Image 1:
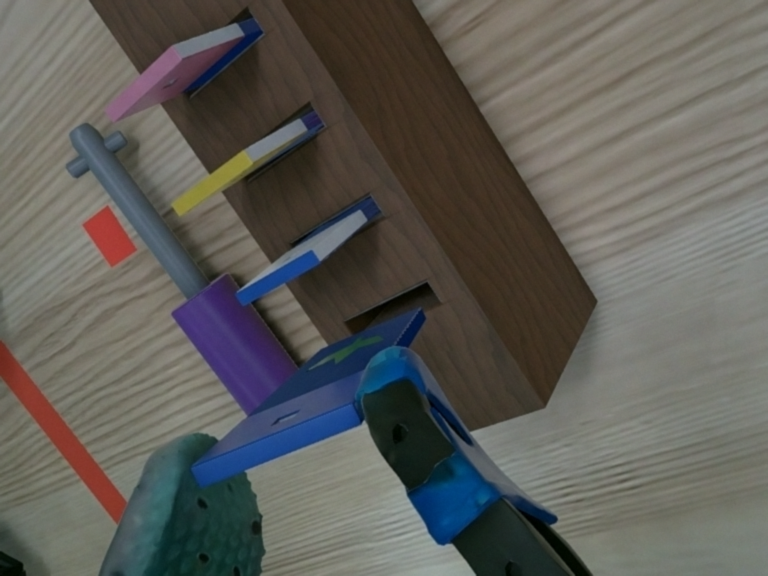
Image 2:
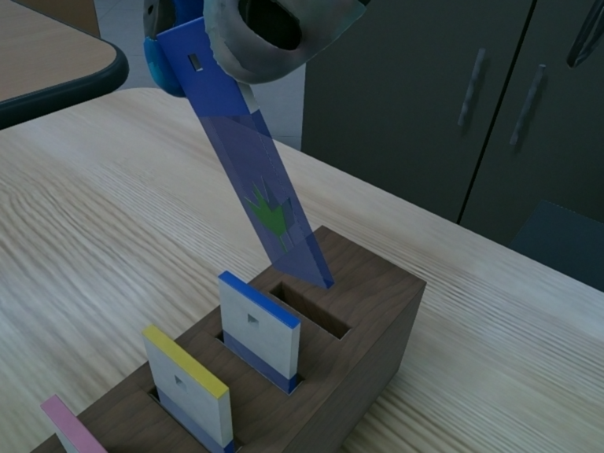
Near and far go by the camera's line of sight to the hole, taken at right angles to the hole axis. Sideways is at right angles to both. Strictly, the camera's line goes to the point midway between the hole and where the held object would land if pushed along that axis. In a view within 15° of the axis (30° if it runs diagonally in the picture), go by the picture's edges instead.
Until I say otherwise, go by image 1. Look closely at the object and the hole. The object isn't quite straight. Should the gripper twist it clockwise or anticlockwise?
anticlockwise

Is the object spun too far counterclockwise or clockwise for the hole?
Clockwise

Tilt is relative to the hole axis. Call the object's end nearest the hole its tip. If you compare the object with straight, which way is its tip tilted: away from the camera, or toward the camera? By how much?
Away from the camera, 26 degrees

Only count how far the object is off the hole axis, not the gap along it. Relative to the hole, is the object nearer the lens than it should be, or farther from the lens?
Nearer

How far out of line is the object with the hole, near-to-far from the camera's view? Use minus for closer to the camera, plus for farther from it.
-3.3 mm
